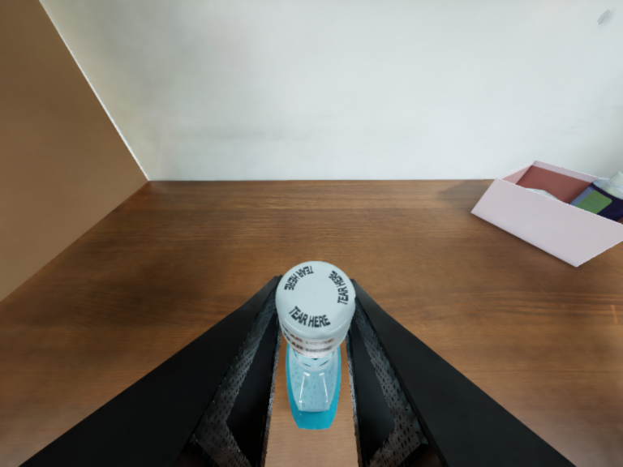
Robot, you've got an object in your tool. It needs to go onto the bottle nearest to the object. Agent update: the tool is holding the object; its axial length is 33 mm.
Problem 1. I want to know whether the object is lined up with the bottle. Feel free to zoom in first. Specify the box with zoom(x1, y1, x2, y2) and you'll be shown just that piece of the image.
zoom(260, 250, 390, 380)
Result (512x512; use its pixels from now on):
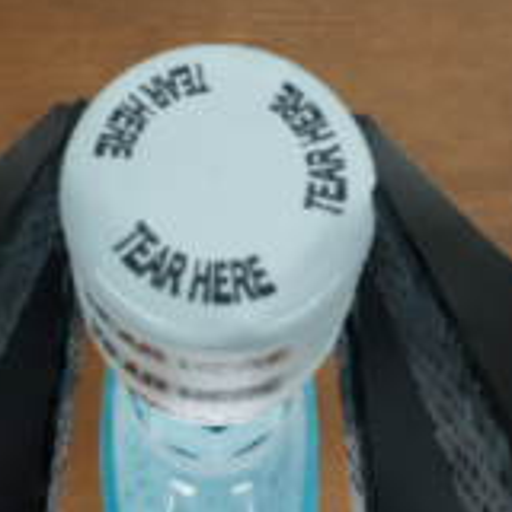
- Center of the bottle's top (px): (211, 339)
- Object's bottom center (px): (212, 282)
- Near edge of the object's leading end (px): (206, 427)
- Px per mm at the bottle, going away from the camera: 7.3
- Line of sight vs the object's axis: 17.9°
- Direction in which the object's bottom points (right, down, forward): [0.00, 0.68, 0.73]
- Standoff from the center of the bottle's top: 0.021 m
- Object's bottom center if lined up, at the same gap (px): (214, 285)
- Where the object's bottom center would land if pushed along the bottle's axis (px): (210, 337)
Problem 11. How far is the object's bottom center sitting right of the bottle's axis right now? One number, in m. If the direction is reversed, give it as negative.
0.000
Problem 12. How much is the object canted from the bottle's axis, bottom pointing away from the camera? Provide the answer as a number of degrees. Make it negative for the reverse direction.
2.9
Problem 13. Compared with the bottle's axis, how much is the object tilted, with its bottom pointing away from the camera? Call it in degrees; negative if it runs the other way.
2.9
